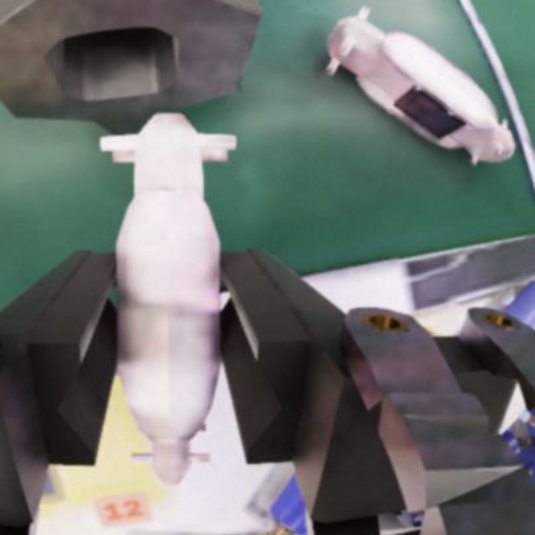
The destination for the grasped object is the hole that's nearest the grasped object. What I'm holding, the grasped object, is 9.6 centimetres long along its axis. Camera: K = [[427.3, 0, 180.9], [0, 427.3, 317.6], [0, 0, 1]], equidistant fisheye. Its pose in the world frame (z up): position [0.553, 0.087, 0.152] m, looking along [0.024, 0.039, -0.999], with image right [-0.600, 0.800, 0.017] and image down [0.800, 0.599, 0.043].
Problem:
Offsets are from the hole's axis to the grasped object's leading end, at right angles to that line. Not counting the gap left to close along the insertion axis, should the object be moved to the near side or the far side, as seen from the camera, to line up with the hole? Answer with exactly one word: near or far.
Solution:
near
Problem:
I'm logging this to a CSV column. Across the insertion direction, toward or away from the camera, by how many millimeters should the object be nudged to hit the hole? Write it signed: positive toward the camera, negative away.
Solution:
2.8
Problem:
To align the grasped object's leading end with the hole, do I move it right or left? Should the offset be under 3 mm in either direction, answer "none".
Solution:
left
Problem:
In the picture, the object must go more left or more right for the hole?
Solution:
More left
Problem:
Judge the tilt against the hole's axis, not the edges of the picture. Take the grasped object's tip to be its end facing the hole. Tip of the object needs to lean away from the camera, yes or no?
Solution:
Yes
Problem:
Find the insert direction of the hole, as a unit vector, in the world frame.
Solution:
[-0.74, -0.67, 0.00]
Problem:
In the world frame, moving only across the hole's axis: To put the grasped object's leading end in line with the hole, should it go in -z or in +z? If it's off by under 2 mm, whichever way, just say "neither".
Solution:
+z
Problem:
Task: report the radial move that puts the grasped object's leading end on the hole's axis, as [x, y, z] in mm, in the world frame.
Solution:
[8.2, -9.0, 3.2]
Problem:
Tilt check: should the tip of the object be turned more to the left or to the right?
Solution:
left
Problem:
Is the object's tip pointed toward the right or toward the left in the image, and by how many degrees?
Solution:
Toward the right, 5°
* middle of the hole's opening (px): (115, 68)
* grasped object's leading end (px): (169, 120)
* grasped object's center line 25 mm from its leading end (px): (169, 218)
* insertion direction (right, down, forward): [-0.10, -0.99, -0.04]
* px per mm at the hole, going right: 4.0
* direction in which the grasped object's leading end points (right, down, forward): [0.00, -0.98, -0.21]
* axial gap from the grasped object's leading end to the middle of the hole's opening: 15.3 mm
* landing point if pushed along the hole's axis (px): (164, 69)
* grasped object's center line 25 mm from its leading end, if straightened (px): (178, 216)
